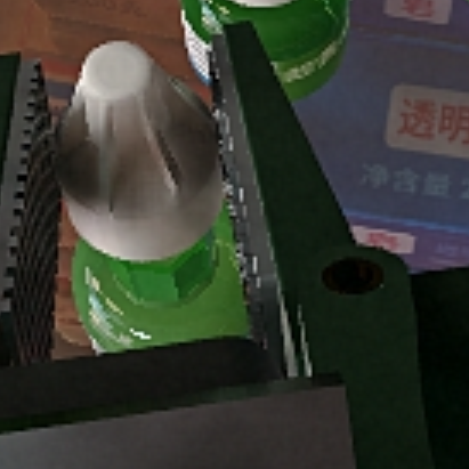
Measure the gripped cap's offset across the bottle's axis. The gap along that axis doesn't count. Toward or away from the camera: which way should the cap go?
Away from the camera
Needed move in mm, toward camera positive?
-5.1 mm
